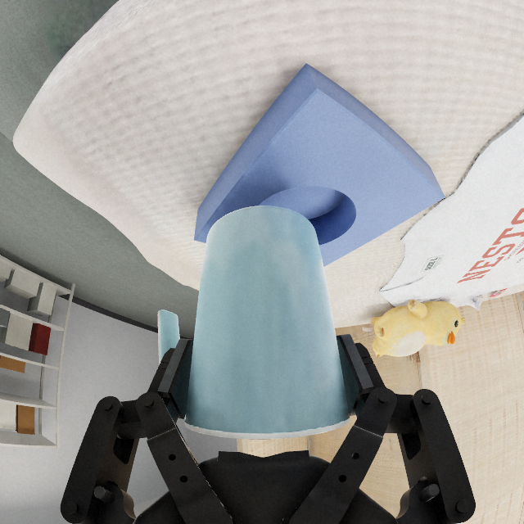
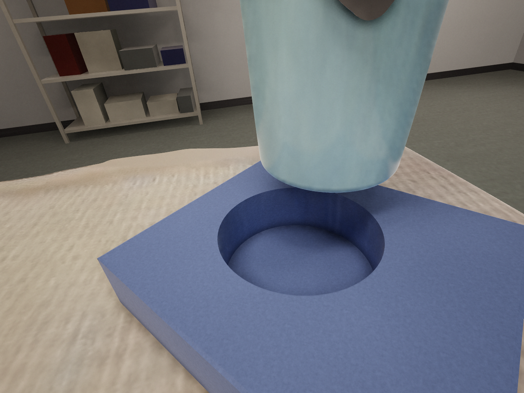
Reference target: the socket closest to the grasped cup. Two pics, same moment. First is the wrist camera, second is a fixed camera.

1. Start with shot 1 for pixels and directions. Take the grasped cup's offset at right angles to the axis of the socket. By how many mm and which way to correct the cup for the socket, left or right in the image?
28.1 mm right
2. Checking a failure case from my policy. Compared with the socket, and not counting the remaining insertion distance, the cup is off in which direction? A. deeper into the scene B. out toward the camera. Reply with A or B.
B
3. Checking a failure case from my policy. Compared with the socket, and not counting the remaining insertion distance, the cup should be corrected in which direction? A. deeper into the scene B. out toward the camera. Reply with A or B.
A
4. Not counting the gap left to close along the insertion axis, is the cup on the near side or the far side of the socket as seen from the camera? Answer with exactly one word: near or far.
near
